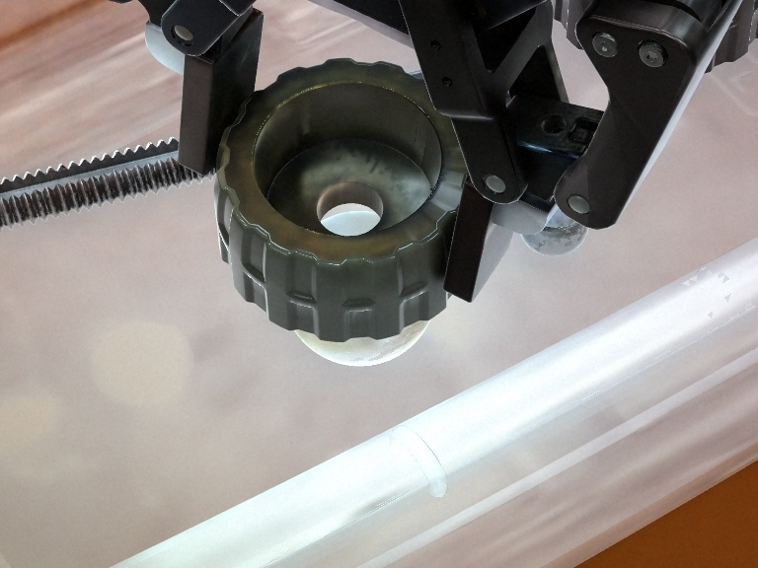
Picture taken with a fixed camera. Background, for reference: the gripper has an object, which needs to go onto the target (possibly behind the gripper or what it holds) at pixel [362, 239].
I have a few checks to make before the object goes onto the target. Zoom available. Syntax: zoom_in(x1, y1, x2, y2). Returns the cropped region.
zoom_in(180, 0, 640, 460)
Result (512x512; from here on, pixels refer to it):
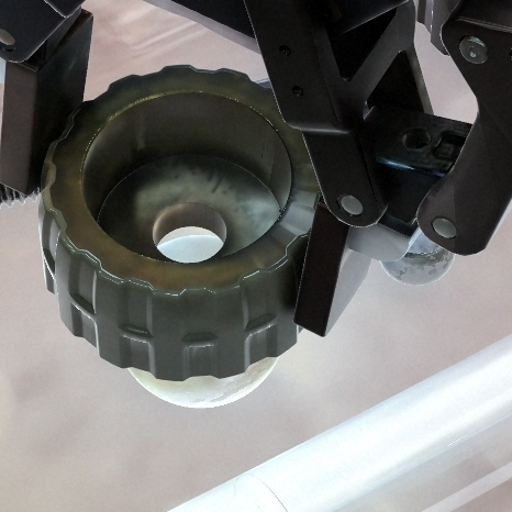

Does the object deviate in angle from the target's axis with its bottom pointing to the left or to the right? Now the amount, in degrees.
Right, 3°

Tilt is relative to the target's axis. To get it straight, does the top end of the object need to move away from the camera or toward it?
Away

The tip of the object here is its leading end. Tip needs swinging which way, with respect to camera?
Toward the camera.

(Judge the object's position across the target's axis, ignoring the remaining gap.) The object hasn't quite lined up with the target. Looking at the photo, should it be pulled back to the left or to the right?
It should be pulled back to the right.

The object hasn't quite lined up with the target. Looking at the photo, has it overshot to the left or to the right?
It has overshot to the left.

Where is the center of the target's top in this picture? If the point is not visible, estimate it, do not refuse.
[203, 267]

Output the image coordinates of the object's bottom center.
[190, 259]

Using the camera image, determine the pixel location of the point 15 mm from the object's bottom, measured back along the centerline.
[188, 217]

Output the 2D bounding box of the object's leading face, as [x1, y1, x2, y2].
[44, 141, 337, 384]

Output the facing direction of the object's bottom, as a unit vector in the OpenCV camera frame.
[0.02, 0.54, 0.84]

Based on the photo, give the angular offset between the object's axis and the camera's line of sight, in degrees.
34°

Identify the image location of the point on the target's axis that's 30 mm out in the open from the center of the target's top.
[208, 171]

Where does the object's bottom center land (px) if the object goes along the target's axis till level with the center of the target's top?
[190, 269]

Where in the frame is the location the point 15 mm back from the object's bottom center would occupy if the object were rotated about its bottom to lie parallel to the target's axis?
[193, 211]
